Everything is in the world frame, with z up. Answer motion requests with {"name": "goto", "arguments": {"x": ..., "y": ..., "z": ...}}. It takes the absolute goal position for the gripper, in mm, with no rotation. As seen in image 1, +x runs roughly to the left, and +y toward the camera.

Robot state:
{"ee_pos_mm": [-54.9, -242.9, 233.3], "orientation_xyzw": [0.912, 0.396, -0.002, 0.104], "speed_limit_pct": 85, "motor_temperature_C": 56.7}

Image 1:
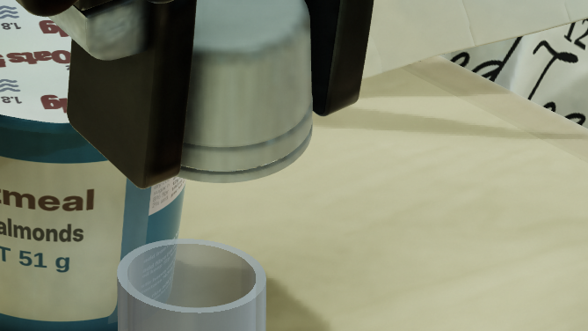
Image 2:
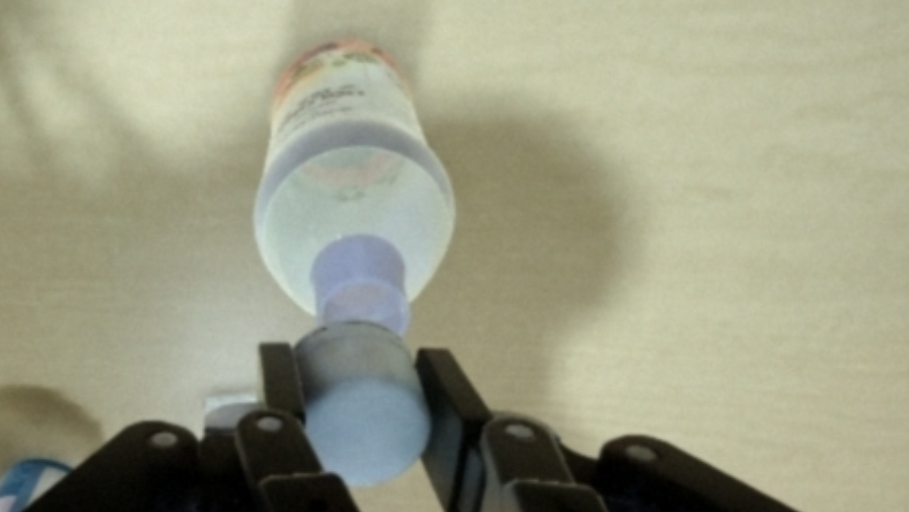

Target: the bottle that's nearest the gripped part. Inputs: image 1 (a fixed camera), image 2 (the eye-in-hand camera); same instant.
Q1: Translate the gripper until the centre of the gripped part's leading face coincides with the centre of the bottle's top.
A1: {"name": "goto", "arguments": {"x": -52.2, "y": -238.3, "z": 208.1}}
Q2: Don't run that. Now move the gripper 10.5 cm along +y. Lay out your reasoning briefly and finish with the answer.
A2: Now at [-54.9, -242.9, 233.3]
Move by [0.0, 105.0, 0.0]
x: -54.9 + 0.0 = -54.9
y: -242.9 + 105.0 = -137.9
z: 233.3 + 0.0 = 233.3
=> {"name": "goto", "arguments": {"x": -54.9, "y": -137.9, "z": 233.3}}
